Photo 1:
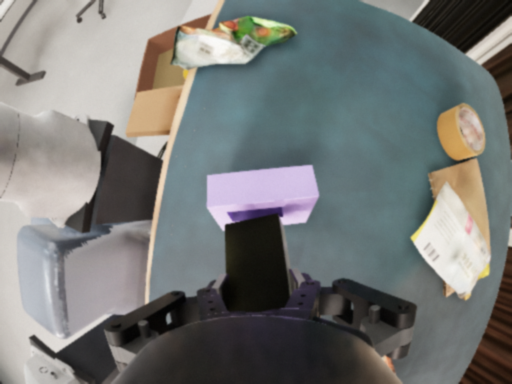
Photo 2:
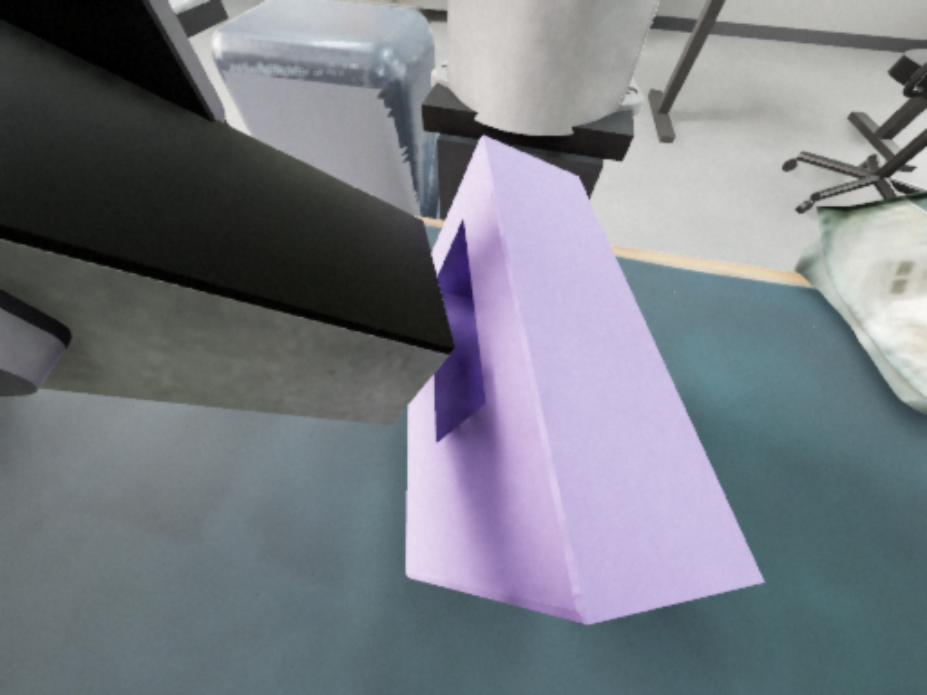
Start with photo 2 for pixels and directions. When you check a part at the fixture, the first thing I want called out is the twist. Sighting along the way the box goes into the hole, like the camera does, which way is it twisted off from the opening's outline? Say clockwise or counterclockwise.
counterclockwise

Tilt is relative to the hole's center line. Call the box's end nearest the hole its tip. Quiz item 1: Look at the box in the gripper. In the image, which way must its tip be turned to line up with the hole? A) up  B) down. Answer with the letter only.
A

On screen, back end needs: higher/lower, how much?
Lower, 7°

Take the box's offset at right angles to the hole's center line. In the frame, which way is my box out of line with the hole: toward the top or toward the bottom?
top

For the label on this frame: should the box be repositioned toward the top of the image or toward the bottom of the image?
Bottom

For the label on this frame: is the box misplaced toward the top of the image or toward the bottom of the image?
Top

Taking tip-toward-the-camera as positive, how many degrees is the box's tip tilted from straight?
-8 degrees

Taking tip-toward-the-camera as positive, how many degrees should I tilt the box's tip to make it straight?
8 degrees

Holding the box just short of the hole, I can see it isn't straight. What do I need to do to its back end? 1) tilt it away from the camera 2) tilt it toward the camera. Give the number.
1

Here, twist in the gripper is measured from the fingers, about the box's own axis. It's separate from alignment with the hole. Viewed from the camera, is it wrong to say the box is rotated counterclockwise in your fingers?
No
